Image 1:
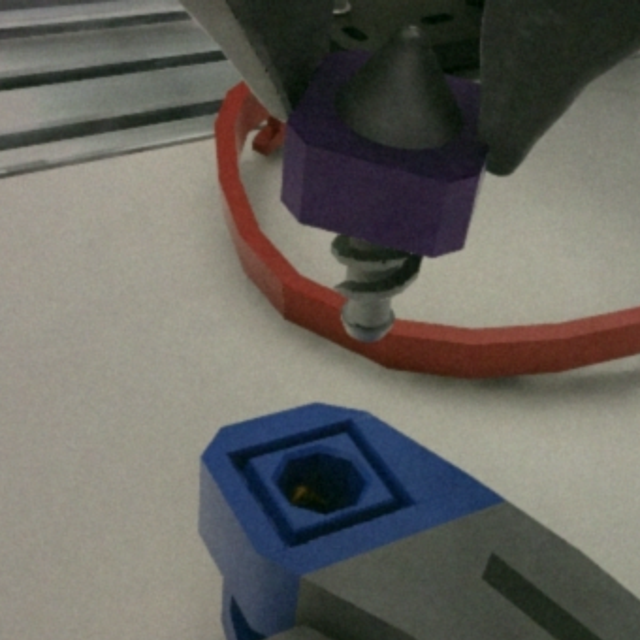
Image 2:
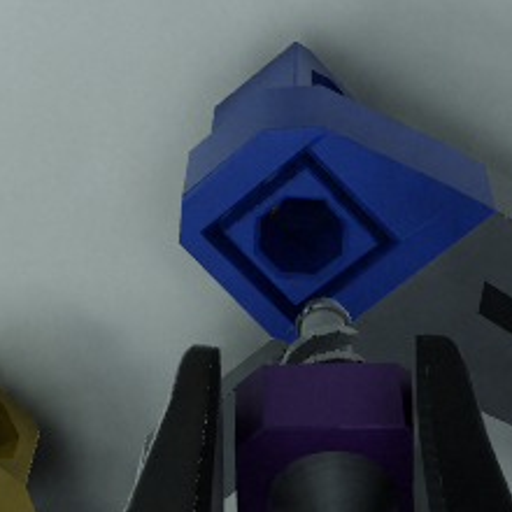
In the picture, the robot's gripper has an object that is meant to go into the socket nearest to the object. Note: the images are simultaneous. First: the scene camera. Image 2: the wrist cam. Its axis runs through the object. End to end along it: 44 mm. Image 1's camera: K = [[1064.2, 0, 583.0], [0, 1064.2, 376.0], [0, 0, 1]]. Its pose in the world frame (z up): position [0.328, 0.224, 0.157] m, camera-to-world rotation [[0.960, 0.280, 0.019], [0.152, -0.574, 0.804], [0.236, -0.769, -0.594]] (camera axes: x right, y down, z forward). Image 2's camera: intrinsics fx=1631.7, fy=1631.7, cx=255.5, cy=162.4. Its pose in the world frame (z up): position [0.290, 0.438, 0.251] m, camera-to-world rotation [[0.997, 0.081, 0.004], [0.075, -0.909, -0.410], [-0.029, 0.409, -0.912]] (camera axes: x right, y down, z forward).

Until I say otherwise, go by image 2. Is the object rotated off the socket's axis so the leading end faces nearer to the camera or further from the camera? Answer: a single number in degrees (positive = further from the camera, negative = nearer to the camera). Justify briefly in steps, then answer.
Leading end at (322, 312)
30 mm back along its center line: (331, 475)
If it were straight, that would be at (324, 447)
The difference has a component of 28.9 px further from the camera
At about 7.61 px/mm, that's 28.9 / 7.61 = 3.8 mm
Its back end leans asin(3.8 / 30) = 7° that way, so its leading end points nearer to the camera
=> -7
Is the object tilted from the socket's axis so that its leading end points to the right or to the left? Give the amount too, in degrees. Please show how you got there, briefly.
Leading end at (322, 312)
30 mm back along its center line: (331, 475)
If it were straight, that would be at (324, 447)
The difference has a component of 7.4 px to the right
At about 9.09 px/mm, that's 7.4 / 9.09 = 0.8 mm
Its back end leans asin(0.8 / 30) = 2° that way, so its leading end points to the left
=> 2 degrees left
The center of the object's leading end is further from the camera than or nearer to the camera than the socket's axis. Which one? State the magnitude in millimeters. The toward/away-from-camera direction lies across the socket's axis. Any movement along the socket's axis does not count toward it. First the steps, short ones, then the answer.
Image 2: leading end at (322, 312), socket at (301, 238)
Image 1: leading end at (365, 329), socket at (322, 478)
Let g be the gap along the axis, d the offset away from image 2's camera, and s the offset to the right in image 2
s ≈ 2.7 mm
In image 2 it looks 9.3 mm out along the axis: 0.45 g + 0.89 d - 0.01 s = 9.3
In image 1 it looks 20.2 mm out along the axis: 0.71 g - 0.69 d - 0.12 s = 20.2
Solving: g = 26.2 mm, d = -2.8 mm
=> 2.8 mm nearer
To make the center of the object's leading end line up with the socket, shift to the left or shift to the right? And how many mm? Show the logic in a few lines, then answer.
Leading end at (322, 312), socket at (301, 238)
Gap along the axis ≈ 26.1 mm
Pushed straight in, it lands at (320, 221)
Its miss has a component of 19.3 px to the right
Scale that way ≈ 7.08 px/mm
Offset = 19.3 / 7.08 = 2.7 mm
=> 2.7 mm left
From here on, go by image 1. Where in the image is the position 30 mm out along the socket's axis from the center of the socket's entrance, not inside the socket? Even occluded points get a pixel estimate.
(343, 312)
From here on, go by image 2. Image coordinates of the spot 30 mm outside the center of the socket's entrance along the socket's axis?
(300, 346)
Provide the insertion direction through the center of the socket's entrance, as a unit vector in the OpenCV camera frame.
[0.03, -0.41, 0.91]
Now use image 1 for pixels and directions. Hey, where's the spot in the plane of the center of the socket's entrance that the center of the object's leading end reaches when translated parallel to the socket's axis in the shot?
(345, 470)
